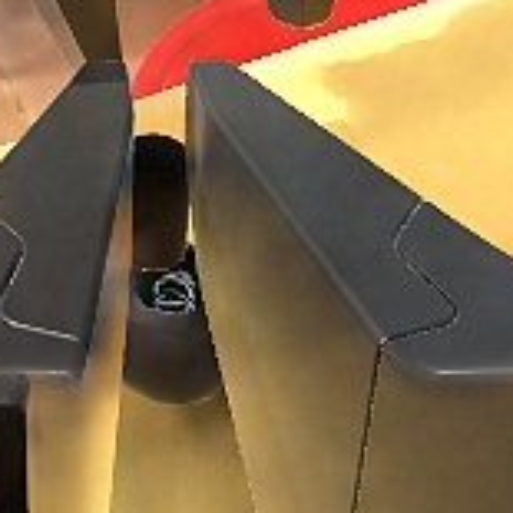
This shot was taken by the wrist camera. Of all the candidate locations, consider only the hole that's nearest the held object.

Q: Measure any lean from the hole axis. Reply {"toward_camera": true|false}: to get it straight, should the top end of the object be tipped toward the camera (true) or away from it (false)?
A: {"toward_camera": true}
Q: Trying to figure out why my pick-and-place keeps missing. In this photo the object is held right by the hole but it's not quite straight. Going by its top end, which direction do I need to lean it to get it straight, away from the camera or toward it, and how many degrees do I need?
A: Toward the camera, 9°
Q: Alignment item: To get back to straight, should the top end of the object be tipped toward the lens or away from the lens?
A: The top end should be tipped 9° toward the lens.
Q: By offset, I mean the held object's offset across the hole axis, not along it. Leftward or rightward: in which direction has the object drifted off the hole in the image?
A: Leftward
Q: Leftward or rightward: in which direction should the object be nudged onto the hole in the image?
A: Rightward
